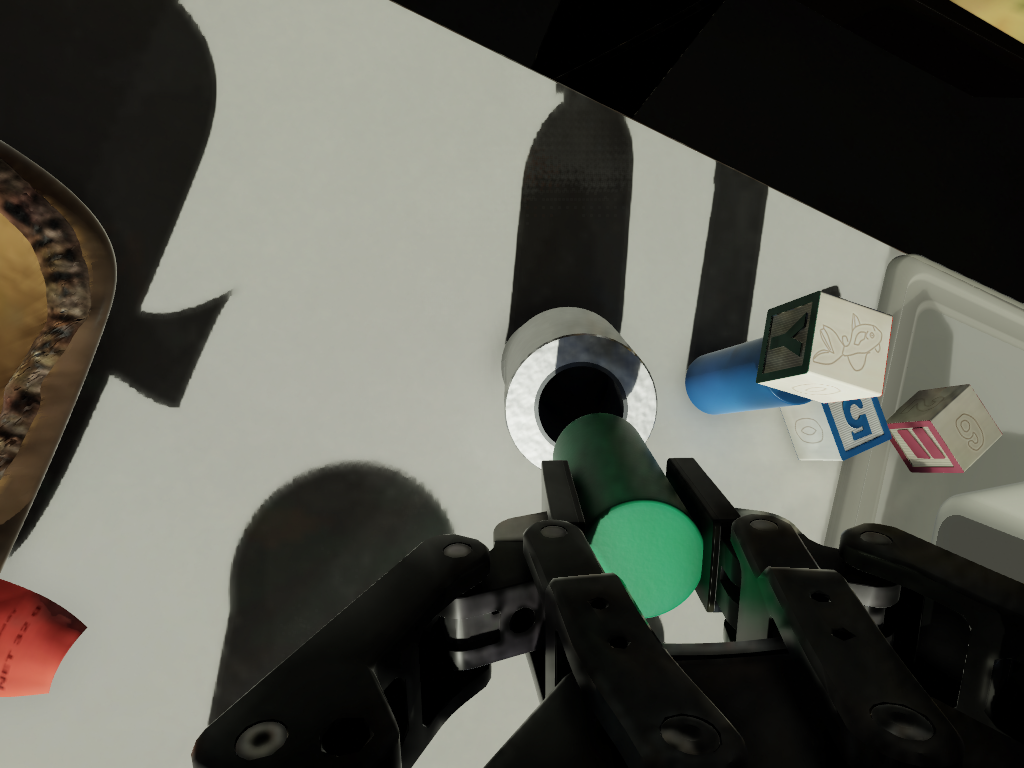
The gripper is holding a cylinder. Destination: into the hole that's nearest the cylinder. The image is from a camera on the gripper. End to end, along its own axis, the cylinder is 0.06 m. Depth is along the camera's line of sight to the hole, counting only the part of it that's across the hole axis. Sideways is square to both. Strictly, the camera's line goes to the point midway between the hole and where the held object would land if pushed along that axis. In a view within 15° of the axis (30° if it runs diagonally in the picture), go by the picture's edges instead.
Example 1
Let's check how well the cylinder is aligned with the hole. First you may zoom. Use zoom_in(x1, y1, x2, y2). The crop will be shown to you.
zoom_in(460, 300, 750, 590)
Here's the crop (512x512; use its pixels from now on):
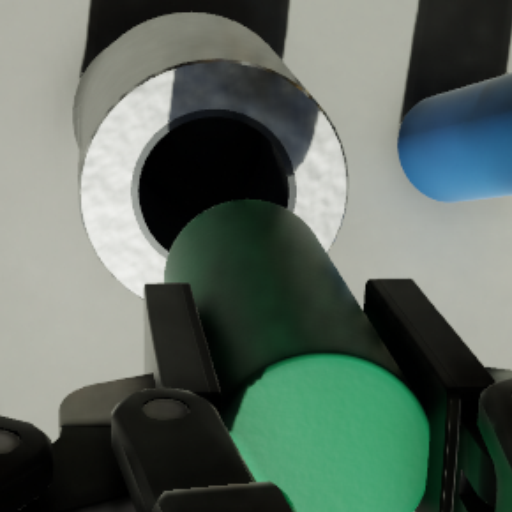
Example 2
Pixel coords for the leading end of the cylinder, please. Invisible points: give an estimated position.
(245, 278)
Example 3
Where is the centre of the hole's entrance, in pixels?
(213, 192)
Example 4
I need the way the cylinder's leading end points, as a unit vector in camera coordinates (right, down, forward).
[-0.02, -0.25, 0.97]
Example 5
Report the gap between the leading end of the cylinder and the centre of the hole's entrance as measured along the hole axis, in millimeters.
27.4 mm
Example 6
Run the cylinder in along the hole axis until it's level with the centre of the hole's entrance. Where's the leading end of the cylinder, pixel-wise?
(226, 225)
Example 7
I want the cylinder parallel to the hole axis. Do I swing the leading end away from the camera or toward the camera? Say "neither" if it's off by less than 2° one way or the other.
neither
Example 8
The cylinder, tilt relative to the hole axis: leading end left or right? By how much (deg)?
left, 1°
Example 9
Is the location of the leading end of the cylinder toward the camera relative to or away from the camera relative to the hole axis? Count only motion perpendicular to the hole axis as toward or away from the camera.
away
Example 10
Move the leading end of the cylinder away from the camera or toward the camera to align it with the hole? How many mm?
toward, 7.4 mm
